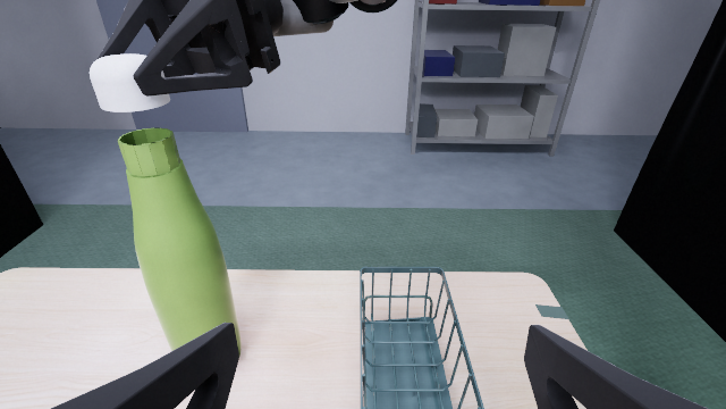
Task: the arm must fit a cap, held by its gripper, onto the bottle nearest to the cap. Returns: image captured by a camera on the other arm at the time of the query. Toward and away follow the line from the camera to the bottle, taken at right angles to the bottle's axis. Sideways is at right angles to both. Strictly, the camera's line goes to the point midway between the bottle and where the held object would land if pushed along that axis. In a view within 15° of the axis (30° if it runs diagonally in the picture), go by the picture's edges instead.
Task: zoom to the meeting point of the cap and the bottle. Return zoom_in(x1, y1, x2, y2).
zoom_in(70, 20, 230, 180)
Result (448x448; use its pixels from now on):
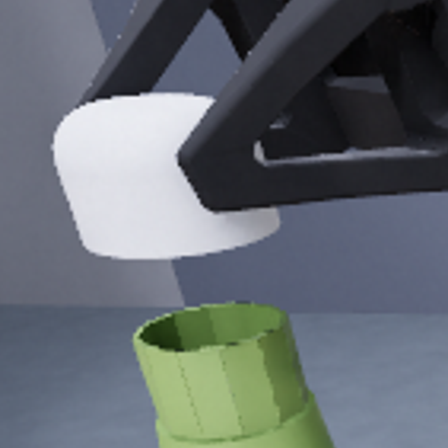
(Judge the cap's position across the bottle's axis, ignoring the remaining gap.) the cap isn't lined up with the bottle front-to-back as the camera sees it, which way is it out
forward, toward the camera
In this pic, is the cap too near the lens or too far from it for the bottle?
Too near
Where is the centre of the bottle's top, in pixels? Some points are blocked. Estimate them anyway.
(212, 325)
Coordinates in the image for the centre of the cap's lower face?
(185, 232)
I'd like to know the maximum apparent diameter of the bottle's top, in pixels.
156 px
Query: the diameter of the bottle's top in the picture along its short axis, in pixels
44 px
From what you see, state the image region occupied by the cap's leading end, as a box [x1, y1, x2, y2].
[85, 210, 280, 258]
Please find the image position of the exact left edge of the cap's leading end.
(84, 244)
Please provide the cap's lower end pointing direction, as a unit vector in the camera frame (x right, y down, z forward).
[-0.01, 0.86, 0.51]
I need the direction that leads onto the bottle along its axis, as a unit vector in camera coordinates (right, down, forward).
[-0.01, 0.86, 0.51]
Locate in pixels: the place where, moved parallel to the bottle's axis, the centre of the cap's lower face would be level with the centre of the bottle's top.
(216, 335)
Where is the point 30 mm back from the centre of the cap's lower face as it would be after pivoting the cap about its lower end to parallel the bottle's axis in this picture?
(147, 104)
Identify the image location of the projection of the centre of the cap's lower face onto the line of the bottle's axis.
(181, 224)
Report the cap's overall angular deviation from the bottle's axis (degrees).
0°
